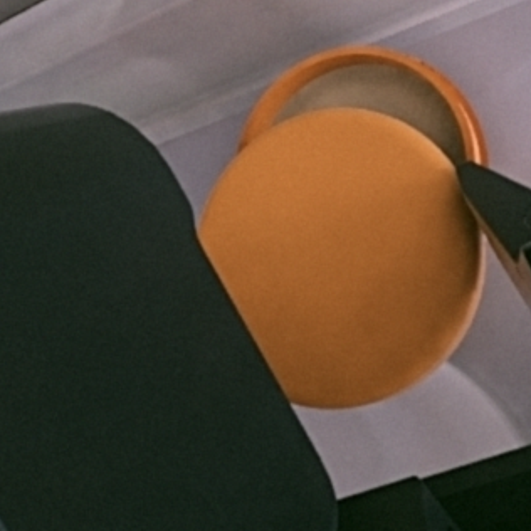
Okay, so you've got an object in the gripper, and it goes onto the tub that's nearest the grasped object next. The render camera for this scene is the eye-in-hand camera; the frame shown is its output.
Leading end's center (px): [337, 258]
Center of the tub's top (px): [345, 170]
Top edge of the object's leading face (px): [374, 121]
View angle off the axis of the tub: 20 degrees
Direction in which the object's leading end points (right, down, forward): [0.43, 0.19, 0.88]
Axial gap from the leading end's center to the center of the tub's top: 7.1 mm
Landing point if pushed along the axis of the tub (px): [346, 258]

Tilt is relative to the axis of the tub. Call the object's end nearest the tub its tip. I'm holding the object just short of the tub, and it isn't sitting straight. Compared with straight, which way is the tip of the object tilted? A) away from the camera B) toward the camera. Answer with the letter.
B

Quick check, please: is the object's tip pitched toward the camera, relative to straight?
Yes

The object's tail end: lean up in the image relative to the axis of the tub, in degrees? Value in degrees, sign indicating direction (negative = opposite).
6

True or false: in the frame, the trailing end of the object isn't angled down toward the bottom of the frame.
True

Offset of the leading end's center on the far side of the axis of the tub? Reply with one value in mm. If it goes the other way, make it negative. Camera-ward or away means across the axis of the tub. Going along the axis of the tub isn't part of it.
-5.8
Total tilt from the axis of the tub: 7 degrees
